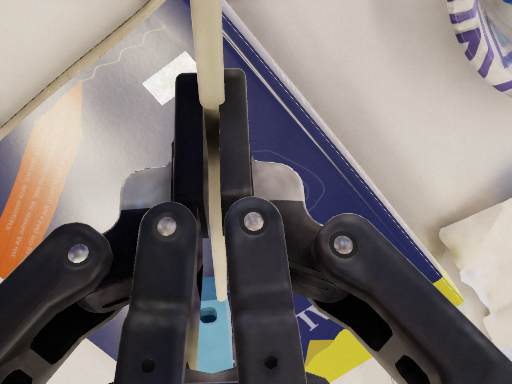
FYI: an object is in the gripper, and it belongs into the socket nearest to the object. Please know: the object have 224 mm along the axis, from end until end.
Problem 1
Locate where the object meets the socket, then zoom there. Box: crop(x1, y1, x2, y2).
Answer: crop(170, 250, 270, 350)
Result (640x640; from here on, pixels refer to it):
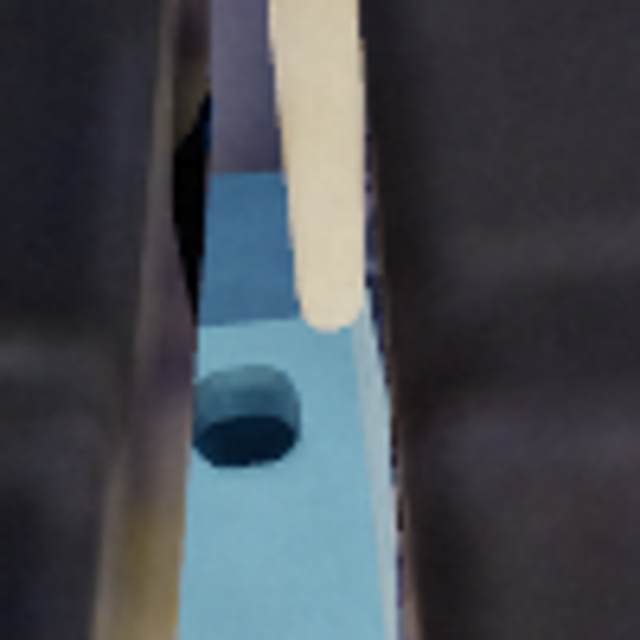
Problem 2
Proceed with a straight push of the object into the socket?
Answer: No. Move the object 6.5 mm left and 2.0 mm farther from the camera. Then slide it straight in.
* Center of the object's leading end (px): (331, 309)
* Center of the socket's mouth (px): (244, 416)
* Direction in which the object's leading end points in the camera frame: [-0.03, 0.49, 0.87]
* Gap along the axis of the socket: 31.5 mm
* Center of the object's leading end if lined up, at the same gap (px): (237, 285)
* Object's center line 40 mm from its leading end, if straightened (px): (334, 101)
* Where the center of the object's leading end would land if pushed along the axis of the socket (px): (330, 438)
